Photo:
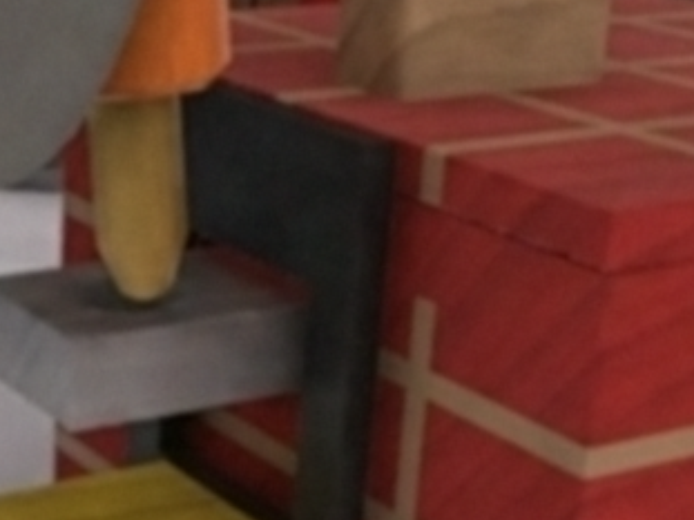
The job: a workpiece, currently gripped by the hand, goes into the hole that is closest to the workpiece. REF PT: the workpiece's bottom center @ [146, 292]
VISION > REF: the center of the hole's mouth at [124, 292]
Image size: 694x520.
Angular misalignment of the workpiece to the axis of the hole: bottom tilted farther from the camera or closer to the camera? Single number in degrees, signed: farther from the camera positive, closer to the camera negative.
-1.6

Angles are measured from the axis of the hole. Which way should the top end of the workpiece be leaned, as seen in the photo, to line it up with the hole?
Right

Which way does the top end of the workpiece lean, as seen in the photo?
Left

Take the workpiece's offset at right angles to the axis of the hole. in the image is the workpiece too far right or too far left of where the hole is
too far right

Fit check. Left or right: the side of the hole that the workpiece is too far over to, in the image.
Right

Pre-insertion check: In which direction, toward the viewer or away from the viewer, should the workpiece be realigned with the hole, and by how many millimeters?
Away from the viewer, 8 mm
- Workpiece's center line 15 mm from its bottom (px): [130, 84]
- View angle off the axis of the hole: 72.2°
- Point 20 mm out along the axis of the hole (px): [135, 30]
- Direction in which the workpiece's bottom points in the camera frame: [0.08, 0.95, 0.29]
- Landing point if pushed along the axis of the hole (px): [144, 328]
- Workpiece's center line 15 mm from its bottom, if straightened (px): [155, 84]
